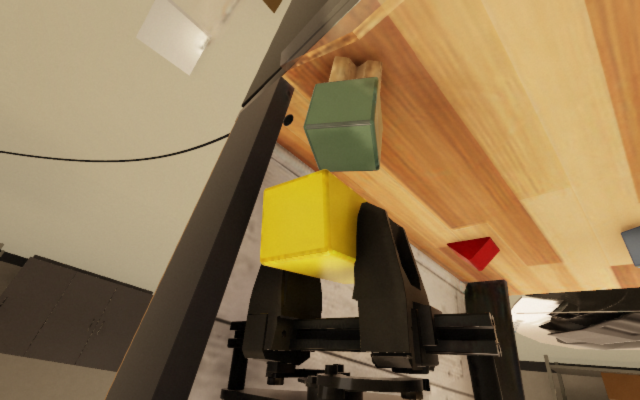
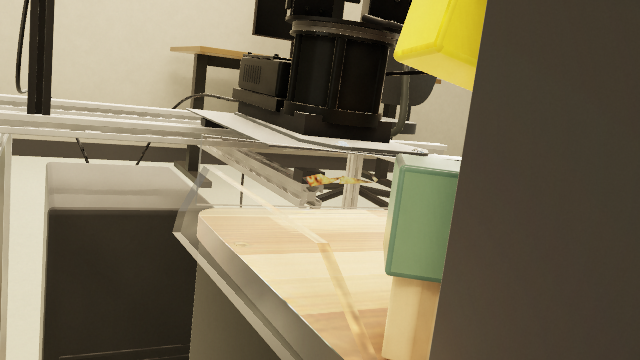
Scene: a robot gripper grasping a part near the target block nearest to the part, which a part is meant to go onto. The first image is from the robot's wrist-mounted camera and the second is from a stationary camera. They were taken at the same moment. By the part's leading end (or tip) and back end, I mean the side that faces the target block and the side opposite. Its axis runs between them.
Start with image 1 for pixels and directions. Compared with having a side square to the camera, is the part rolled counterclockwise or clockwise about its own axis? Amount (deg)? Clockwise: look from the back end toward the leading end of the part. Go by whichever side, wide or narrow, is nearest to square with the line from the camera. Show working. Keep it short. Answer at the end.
Across its leading end, its midline runs from (309, 212) to (365, 197)
Square to the camera, that would run from (303, 206) to (368, 204)
So it's rolled about 29° counterclockwise
=> 29 degrees counterclockwise
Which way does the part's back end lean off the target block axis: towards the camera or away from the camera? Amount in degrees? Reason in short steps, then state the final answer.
If it were straight, the part would be seen about 58° from end-on
It's seen about 67° from end-on
Its back end leans 67 - 58 = 9° away from the camera, so its leading end points towards the camera
=> 9 degrees away
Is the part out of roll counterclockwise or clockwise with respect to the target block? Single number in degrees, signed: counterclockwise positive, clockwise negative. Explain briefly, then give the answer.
Across its leading end, its midline runs from (309, 212) to (365, 197)
Matched to the target block, that would run from (304, 208) to (368, 201)
So it's rolled about 19° counterclockwise
=> +19
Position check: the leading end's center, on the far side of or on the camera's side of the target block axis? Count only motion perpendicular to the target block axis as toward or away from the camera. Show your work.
Image 1: leading end at (335, 205), target block at (342, 150)
Image 2: leading end at (510, 96), target block at (451, 164)
Let g be the gap along the axis, d the offset away from image 1's camera, and s the offset to the right in image 1
s ≈ 1.0 mm
In image 1 it looks 23.2 mm out along the axis: 0.74 g + 0.68 d = 23.2
In image 2 it looks 12.3 mm across the axis (right is positive): 0.99 d + 0.14 s = 12.3
Solving: g = 20.1 mm, d = 12.3 mm
=> far side
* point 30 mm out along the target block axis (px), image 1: (332, 209)
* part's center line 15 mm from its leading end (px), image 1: (337, 239)
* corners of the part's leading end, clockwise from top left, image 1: (262, 187), (326, 165), (392, 218), (341, 229)
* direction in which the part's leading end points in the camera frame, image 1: [-0.01, -0.91, 0.41]
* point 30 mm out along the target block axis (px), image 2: (469, 53)
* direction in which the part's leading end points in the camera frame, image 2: [-0.32, 0.95, 0.04]
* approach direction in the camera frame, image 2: [-0.12, 0.98, 0.17]
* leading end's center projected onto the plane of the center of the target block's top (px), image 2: (497, 171)
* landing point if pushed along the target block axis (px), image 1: (341, 169)
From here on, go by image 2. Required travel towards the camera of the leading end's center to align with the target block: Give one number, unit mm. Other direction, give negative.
-0.3
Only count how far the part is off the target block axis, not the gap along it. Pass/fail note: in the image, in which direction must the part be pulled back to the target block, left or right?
Left
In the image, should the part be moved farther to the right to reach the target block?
No
